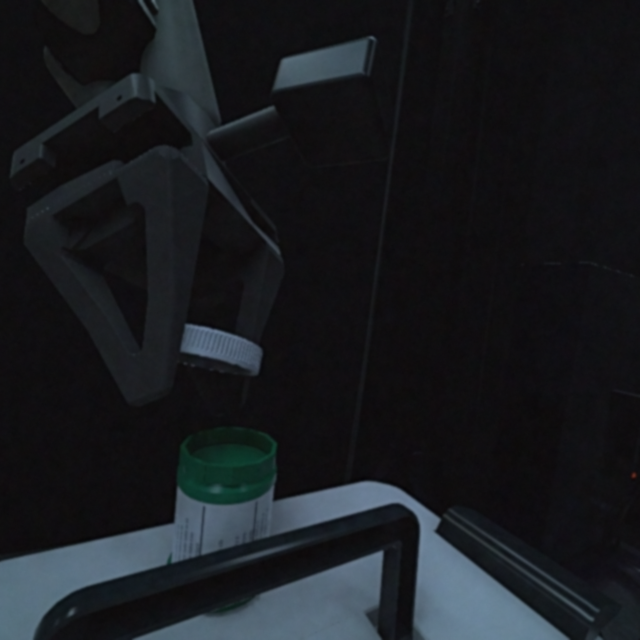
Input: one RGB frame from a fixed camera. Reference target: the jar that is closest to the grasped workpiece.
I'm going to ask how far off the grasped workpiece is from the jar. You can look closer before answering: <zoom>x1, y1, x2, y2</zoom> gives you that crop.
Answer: <zoom>80, 250, 340, 510</zoom>
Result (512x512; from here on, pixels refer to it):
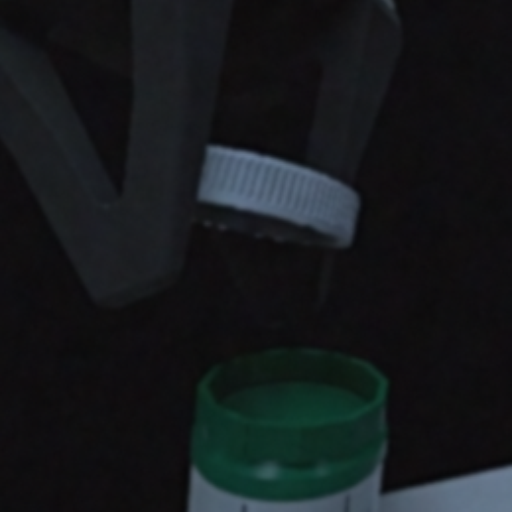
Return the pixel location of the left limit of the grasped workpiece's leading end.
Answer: [133, 197]
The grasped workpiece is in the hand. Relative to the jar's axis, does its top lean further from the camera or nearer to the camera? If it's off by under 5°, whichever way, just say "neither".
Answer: Further
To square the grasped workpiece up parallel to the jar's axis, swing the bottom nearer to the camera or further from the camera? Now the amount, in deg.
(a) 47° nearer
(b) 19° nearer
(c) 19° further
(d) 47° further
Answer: c
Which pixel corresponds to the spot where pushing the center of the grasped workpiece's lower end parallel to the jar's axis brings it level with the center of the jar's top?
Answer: [232, 372]
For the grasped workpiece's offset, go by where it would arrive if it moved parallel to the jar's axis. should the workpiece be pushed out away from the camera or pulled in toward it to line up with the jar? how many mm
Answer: pulled in toward the camera, 5.0 mm
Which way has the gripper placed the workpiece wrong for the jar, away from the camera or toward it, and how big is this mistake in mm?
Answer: Away from the camera, 5.0 mm.
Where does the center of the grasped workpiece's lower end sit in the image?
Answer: [244, 222]
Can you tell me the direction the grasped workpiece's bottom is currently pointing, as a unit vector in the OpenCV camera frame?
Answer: [-0.18, 0.94, -0.29]
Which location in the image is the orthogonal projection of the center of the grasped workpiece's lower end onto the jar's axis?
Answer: [310, 231]
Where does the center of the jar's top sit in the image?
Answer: [296, 383]
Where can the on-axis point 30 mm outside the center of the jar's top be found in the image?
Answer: [310, 229]
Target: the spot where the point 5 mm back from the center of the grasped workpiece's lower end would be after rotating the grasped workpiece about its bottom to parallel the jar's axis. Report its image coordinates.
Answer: [247, 196]
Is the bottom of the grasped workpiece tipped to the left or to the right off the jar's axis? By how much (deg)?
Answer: 10° left
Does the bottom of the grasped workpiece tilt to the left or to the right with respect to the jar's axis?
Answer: Left
